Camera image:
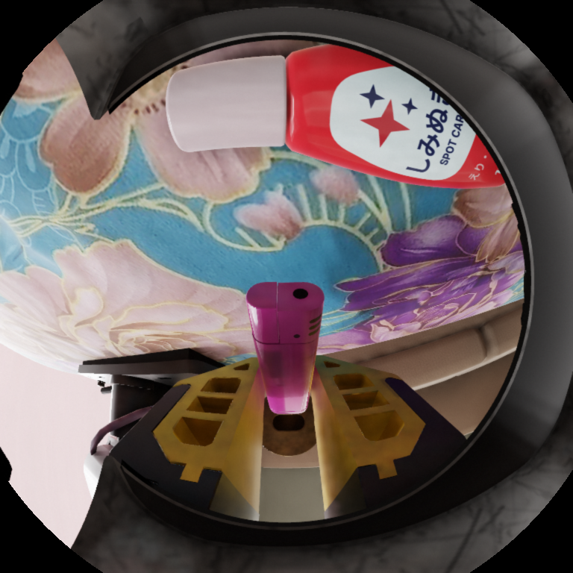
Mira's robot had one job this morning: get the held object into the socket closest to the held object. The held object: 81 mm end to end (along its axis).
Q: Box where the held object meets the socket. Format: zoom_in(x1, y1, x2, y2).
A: zoom_in(230, 310, 380, 460)
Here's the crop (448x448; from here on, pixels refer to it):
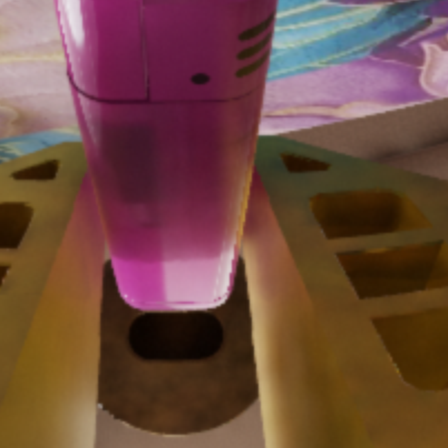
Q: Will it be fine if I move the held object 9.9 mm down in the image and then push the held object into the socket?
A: Not yet. Tilt the held object's back end 16° down in the image, pivoting on its leading end. Then make that move, and guide it straight in.
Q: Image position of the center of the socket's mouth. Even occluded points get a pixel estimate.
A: (175, 336)
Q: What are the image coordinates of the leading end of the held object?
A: (175, 284)
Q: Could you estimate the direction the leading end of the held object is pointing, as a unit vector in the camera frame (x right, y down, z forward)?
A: [0.02, 0.75, 0.66]
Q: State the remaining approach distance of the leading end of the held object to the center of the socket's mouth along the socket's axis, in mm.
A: Unclear when looking along the axis: roughly 8 to 24 mm. A side view would settle it.
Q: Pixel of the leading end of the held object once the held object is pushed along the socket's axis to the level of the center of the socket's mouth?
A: (175, 290)
